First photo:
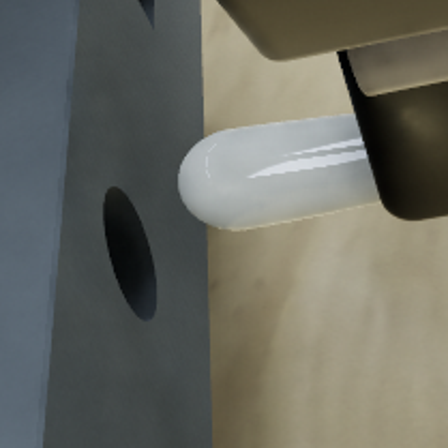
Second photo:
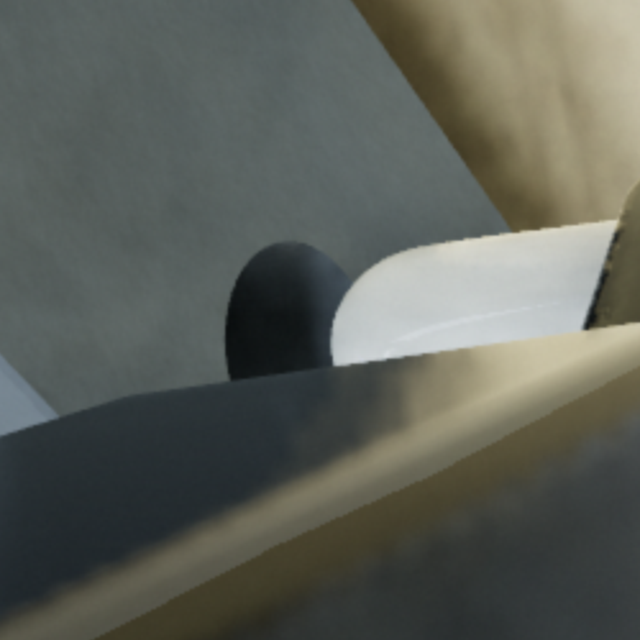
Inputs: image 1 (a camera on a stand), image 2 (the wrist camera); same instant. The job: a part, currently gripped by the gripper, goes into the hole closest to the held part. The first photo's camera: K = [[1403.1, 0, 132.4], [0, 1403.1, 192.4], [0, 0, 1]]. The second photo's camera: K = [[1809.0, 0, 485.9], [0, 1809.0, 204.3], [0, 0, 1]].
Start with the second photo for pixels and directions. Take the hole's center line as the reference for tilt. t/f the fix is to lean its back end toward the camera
true

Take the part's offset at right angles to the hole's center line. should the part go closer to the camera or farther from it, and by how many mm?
farther from the camera, 6.5 mm

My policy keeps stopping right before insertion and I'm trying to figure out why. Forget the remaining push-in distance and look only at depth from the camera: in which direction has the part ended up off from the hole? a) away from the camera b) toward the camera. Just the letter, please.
b
